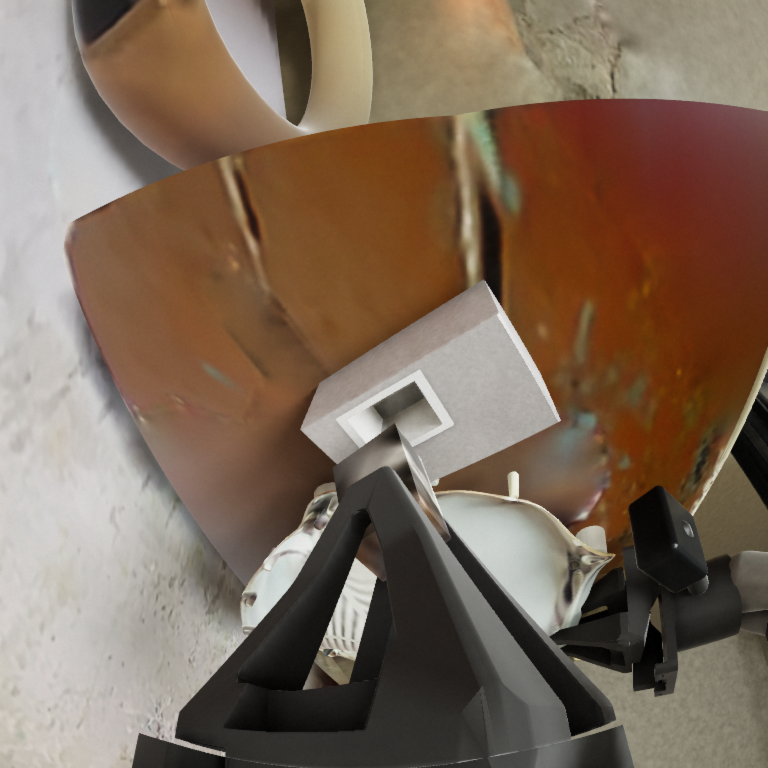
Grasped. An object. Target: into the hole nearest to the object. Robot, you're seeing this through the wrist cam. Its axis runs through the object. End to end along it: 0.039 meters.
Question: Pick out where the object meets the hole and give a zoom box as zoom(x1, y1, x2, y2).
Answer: zoom(240, 300, 450, 510)
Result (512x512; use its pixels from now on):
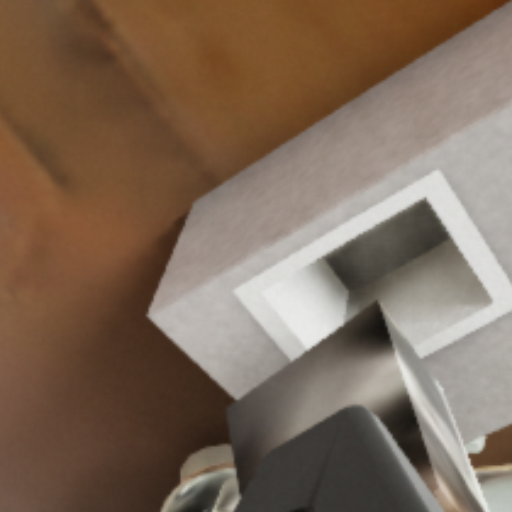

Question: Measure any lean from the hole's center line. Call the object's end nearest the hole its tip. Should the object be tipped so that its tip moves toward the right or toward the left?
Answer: Its tip should move toward the right.

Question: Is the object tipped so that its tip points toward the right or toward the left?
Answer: Its tip points toward the left.

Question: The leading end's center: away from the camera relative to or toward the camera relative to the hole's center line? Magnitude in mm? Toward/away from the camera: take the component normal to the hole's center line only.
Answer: Away, 5.4 mm

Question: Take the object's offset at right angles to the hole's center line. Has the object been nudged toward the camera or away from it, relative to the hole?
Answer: Away from it

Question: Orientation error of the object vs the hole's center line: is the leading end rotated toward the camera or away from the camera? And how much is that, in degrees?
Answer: Away, 11 degrees

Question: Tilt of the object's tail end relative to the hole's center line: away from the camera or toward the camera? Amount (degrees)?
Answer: Toward, 11 degrees

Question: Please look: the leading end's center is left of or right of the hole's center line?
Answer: Left

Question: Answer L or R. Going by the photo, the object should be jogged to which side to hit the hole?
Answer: R

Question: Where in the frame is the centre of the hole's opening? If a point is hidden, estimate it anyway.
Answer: (377, 298)

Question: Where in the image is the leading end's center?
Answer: (334, 398)

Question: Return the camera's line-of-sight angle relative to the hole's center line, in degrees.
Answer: 39 degrees

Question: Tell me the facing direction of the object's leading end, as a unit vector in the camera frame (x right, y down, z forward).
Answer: [-0.11, -0.39, 0.91]

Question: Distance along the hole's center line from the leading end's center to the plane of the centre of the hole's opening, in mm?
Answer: 16.6 mm

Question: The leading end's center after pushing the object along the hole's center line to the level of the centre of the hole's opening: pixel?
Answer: (346, 321)
